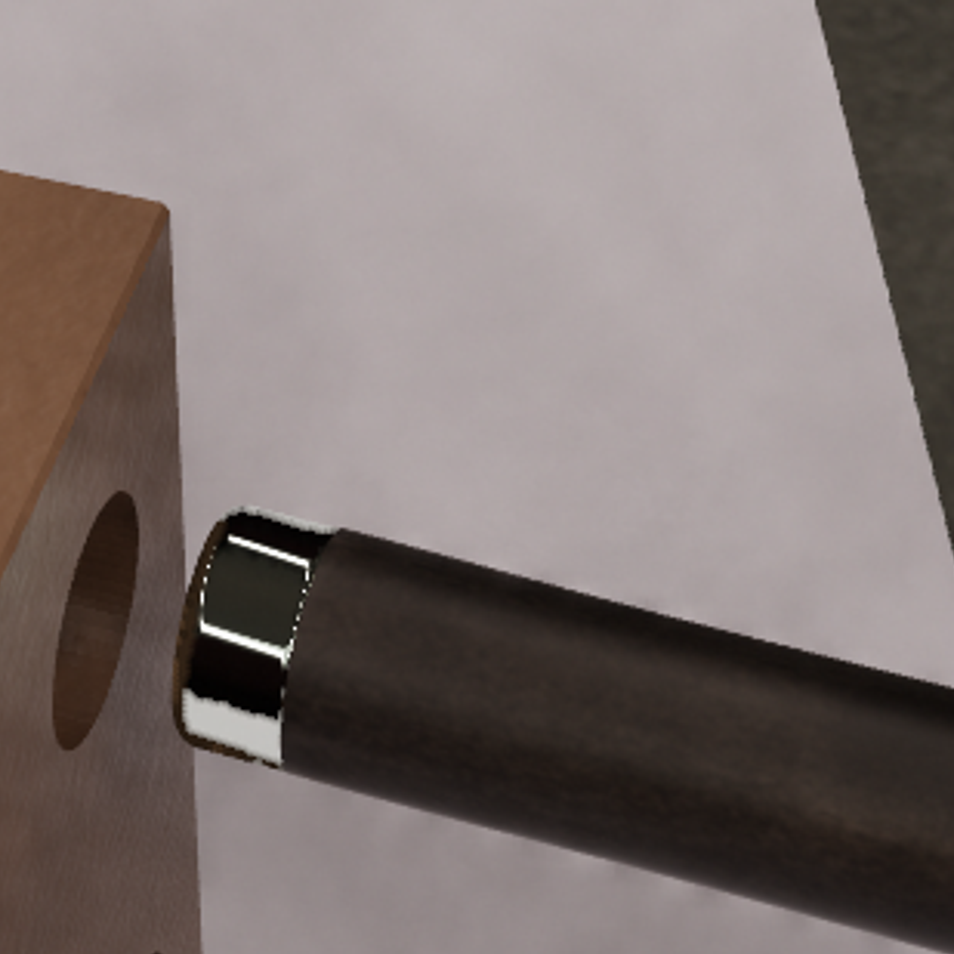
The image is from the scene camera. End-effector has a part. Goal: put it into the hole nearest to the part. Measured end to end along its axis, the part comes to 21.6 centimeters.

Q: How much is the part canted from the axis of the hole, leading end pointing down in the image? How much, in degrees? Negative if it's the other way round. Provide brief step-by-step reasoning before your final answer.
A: Leading end at (201, 621)
50 mm back along its center line: (859, 779)
If it were straight, that would be at (860, 772)
The difference has a component of 7.5 px down in the image
At about 13.84 px/mm, that's 7.5 / 13.84 = 0.5 mm
Its rear end leans asin(0.5 / 50) = 1° that way, so its leading end points up in the image
Answer: -1
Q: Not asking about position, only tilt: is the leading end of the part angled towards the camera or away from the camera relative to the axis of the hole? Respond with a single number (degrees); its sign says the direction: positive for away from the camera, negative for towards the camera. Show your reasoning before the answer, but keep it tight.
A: If it were straight, the part would be seen about 78° from end-on
It's seen about 78° from end-on
Its rear end leans 78 - 78 = 0°
Answer: 0
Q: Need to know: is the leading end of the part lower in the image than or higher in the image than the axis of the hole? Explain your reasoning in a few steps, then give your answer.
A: Leading end at (201, 621), hole at (96, 620)
Gap along the axis ≈ 8.0 mm
Pushed straight in, it lands at (101, 598)
Its miss has a component of 23.0 px up in the image
Scale that way ≈ 13.14 px/mm
Offset = 23.0 / 13.14 = 1.8 mm
Answer: Higher
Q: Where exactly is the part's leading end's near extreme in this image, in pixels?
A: (176, 614)
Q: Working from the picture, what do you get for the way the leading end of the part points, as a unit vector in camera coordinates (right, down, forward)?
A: [-0.95, -0.24, 0.20]
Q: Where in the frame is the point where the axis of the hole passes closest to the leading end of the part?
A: (196, 643)
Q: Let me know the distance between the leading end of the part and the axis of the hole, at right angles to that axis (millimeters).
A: 1.8
